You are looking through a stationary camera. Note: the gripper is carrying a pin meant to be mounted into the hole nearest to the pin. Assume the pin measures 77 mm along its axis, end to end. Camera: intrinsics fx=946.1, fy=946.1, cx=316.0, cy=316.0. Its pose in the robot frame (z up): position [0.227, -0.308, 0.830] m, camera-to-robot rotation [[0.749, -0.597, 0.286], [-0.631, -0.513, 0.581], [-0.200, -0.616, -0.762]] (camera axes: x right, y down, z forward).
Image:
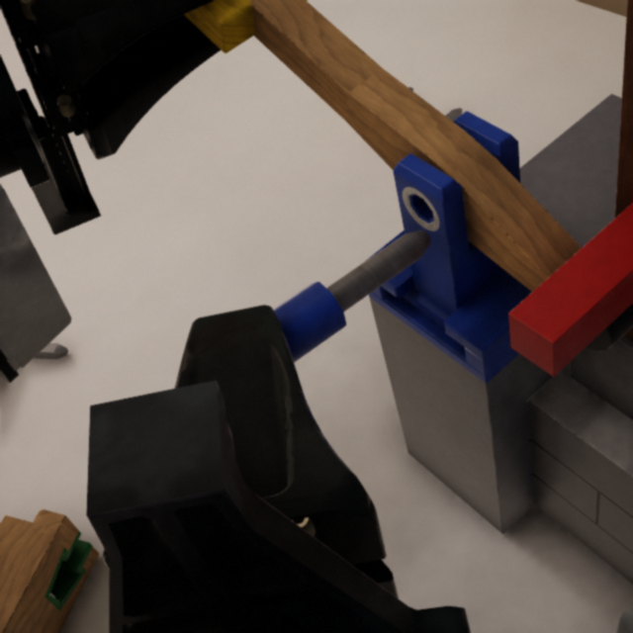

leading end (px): [426, 236]
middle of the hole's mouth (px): [420, 209]
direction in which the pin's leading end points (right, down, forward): [0.79, -0.55, 0.27]
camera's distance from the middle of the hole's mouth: 27.1 cm
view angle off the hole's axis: 65 degrees
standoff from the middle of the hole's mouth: 5.2 mm
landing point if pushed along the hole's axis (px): [439, 225]
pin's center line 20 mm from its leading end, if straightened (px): [374, 279]
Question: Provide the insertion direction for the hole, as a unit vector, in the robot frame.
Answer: [1.00, 0.00, 0.01]
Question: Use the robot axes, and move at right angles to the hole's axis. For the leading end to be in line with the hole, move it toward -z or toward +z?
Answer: +z
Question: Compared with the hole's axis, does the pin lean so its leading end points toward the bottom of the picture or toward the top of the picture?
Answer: down
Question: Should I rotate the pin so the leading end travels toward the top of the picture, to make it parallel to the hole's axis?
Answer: yes
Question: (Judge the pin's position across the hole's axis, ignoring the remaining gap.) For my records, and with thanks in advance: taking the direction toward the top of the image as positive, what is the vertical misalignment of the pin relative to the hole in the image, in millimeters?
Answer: -7.0 mm
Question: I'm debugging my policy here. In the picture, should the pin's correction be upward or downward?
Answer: Upward
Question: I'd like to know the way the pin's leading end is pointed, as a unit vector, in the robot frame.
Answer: [1.00, -0.06, -0.03]
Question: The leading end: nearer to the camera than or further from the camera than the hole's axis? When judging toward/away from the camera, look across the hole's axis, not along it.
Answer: nearer
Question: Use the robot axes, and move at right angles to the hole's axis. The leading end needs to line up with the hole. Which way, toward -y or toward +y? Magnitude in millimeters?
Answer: 7.2 mm +y
